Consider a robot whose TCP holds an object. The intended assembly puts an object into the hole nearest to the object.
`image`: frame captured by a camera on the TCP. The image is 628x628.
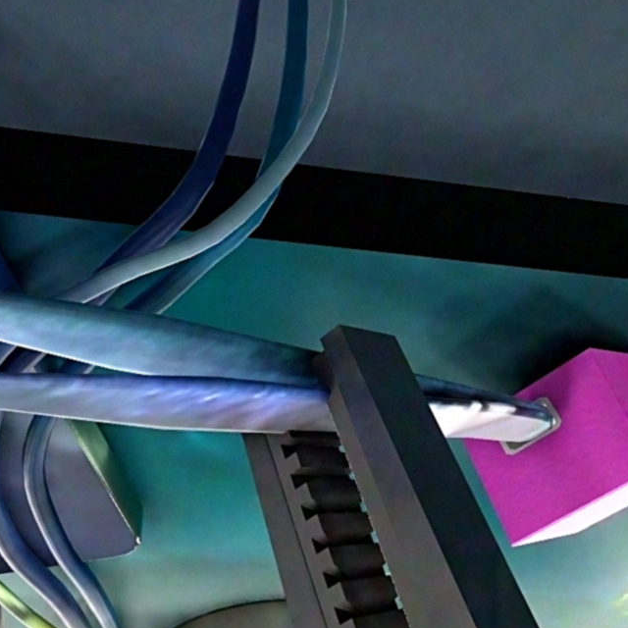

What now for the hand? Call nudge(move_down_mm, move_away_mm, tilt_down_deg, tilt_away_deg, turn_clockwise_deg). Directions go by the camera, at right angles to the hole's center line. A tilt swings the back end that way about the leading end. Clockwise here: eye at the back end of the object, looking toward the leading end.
nudge(0.1, 4.3, 4, -1, 3)
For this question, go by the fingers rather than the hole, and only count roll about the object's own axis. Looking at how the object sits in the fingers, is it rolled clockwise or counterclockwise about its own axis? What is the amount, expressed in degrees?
2 degrees counterclockwise
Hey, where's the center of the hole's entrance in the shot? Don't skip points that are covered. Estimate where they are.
(526, 426)
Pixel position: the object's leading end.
(538, 425)
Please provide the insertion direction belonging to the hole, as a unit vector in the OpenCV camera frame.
[0.65, 0.22, 0.73]
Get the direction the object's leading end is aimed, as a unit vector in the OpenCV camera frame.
[0.66, 0.28, 0.70]
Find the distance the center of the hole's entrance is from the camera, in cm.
17.6 cm
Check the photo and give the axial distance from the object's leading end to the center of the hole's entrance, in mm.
3.9
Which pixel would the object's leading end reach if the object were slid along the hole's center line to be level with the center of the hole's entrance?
(547, 425)
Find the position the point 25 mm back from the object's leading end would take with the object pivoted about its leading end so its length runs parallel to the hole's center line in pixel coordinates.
(468, 426)
